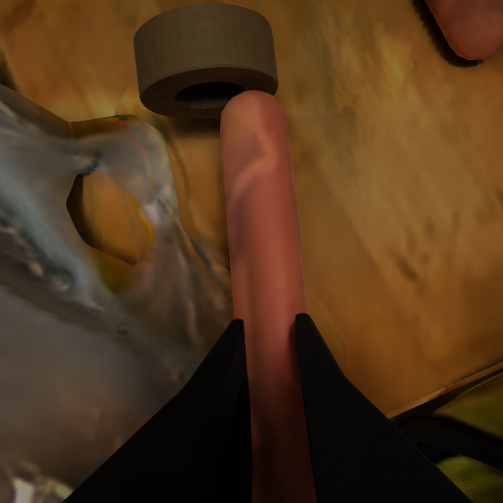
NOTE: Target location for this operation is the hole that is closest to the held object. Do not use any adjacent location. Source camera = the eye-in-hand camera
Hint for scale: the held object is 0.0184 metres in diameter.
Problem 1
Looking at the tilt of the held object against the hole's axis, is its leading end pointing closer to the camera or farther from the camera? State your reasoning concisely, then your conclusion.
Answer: If it were straight, the held object would be seen about 70° from end-on
It's seen about 62° from end-on
Its rear end leans 70 - 62 = 8° closer to the camera, so its leading end points farther from the camera
=> farther
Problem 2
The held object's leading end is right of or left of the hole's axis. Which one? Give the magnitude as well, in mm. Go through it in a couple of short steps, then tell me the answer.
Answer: Leading end at x=250, y=93, hole at x=210, y=96
Gap along the axis ≈ 1.8 mm
Pushed straight in, it lands at x=249, y=87
Its miss has a component of 40.4 px right
Scale that way ≈ 3.57 px/mm
Offset = 40.4 / 3.57 = 11.3 mm
=> 11.3 mm right
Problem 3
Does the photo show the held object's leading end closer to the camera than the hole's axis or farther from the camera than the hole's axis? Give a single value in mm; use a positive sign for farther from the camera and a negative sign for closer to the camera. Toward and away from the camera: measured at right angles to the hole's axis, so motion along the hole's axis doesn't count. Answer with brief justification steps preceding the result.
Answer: Leading end at x=250, y=93, hole at x=210, y=96
Gap along the axis ≈ 1.8 mm
Pushed straight in, it lands at x=249, y=87
Its miss has a component of 4.2 px closer to the camera
Scale that way ≈ 1.31 px/mm
Offset = 4.2 / 1.31 = 3.2 mm
=> -3.2
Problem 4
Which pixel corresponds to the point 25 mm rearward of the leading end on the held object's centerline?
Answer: x=258, y=179
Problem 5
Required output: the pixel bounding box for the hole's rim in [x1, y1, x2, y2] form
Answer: [174, 81, 245, 108]
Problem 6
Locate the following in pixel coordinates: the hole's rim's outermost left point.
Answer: x=174, y=100
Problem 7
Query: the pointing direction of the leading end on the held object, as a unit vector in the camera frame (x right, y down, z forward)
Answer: [-0.08, -0.98, 0.17]
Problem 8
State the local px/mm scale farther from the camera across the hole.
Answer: 1.3
